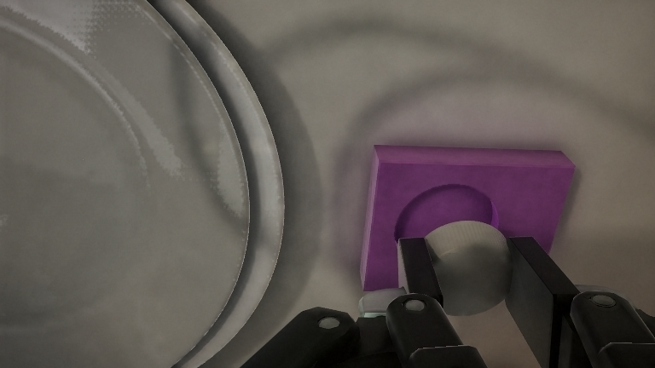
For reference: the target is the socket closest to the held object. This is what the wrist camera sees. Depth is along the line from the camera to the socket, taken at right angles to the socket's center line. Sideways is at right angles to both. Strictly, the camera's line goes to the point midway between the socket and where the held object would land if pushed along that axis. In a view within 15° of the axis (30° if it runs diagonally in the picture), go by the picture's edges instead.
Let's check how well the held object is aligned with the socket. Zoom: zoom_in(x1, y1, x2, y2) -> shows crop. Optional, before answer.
zoom_in(360, 160, 550, 350)
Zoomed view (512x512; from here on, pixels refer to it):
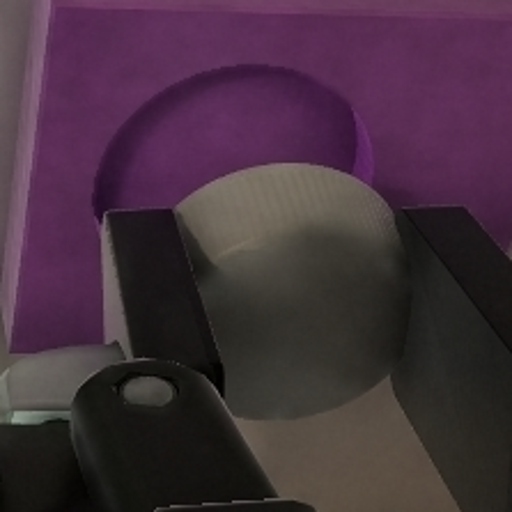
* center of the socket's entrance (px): (233, 188)
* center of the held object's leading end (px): (269, 268)
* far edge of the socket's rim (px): (277, 289)
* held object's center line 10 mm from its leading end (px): (291, 330)
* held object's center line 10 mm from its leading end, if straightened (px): (294, 326)
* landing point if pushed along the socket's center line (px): (228, 176)
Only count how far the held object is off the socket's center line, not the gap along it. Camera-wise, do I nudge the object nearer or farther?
farther
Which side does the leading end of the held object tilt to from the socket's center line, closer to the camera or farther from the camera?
closer
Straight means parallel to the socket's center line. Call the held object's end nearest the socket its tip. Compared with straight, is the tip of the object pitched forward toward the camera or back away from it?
The tip is pitched forward toward the camera.
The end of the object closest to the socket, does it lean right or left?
It leans right.
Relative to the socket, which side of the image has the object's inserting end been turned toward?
Right
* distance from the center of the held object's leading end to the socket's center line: 0.002 m
